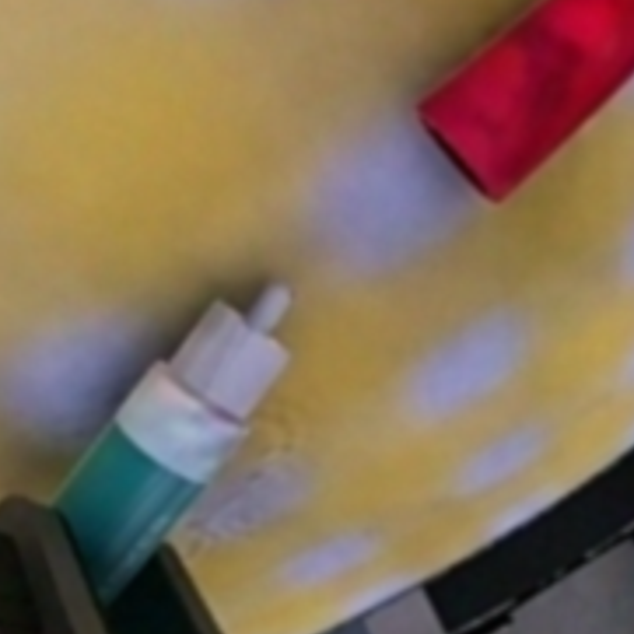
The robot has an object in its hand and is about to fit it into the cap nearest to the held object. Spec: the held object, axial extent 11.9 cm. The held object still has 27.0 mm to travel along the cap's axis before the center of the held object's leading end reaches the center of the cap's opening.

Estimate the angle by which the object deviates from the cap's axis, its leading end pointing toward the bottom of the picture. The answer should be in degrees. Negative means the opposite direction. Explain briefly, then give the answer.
Leading end at (287, 283)
30 mm back along its center line: (152, 463)
If it were straight, that would be at (127, 413)
The difference has a component of 53.5 px toward the bottom of the picture
At about 7.17 px/mm, that's 53.5 / 7.17 = 7.5 mm
Its back end leans asin(7.5 / 30) = 14° that way, so its leading end points toward the top of the picture
=> -14

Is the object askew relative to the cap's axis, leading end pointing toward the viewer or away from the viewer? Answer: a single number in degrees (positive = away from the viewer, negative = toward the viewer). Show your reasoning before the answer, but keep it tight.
If it were straight, the object would be seen about 102° from end-on
It's seen about 88° from end-on
Its back end leans 102 - 88 = 14° toward the viewer, so its leading end points away from the viewer
=> 14

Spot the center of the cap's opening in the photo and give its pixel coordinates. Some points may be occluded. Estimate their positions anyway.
(454, 156)

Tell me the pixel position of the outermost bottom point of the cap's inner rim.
(489, 198)

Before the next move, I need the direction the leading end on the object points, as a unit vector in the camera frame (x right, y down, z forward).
[0.59, -0.81, -0.01]

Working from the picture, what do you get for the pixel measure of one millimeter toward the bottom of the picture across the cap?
8.0

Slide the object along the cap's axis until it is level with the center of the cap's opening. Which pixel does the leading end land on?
(445, 146)

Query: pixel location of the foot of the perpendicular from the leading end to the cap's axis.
(296, 293)
